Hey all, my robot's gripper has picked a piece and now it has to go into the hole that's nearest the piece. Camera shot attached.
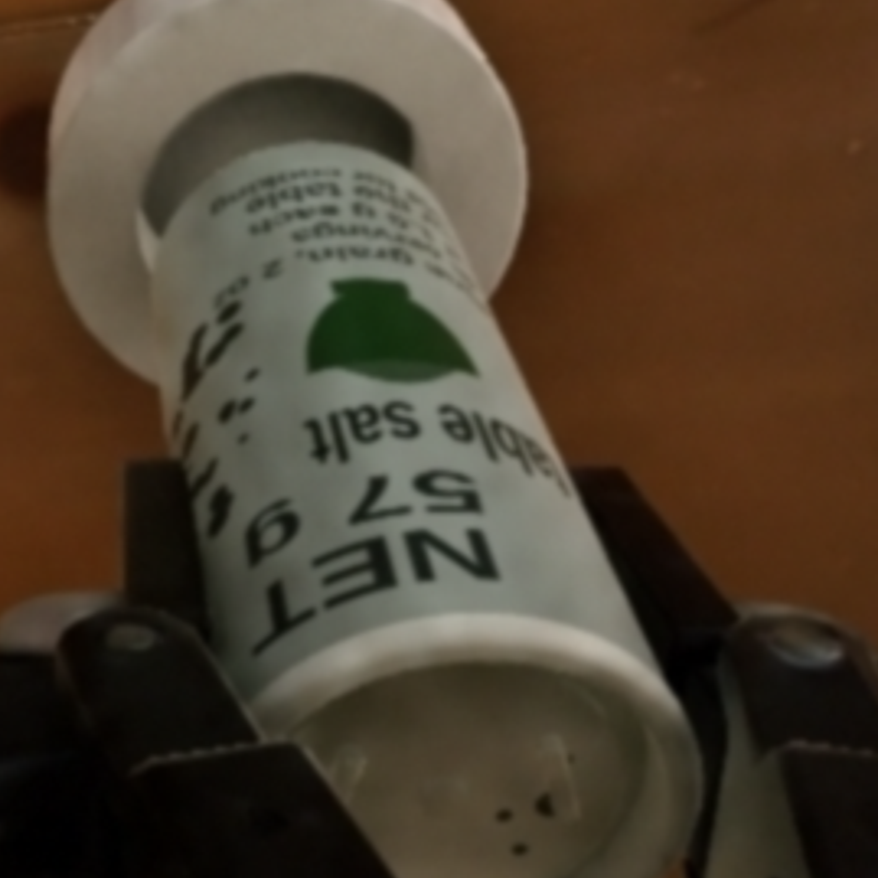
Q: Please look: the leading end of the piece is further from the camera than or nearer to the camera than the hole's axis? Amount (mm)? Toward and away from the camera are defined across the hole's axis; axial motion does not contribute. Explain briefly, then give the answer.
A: Leading end at [302, 279], hole at [287, 214]
Gap along the axis ≈ 15.8 mm
Pushed straight in, it lands at [288, 226]
Its miss has a component of 11.2 px further from the camera
Scale that way ≈ 6.2 px/mm
Offset = 11.2 / 6.2 = 1.8 mm
Answer: Further, 1.8 mm

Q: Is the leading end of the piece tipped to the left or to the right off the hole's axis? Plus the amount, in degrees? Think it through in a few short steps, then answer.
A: Leading end at [302, 279]
50 mm back along its center line: [360, 500]
If it were straight, that would be at [362, 502]
The difference has a component of 2.1 px to the left
At about 9.37 px/mm, that's 2.1 / 9.37 = 0.2 mm
Its rear end leans asin(0.2 / 50) = 0° that way
Answer: 0°

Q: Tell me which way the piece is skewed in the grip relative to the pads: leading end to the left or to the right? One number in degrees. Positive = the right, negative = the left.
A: -1
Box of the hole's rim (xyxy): [137, 72, 436, 342]
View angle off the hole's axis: 27°
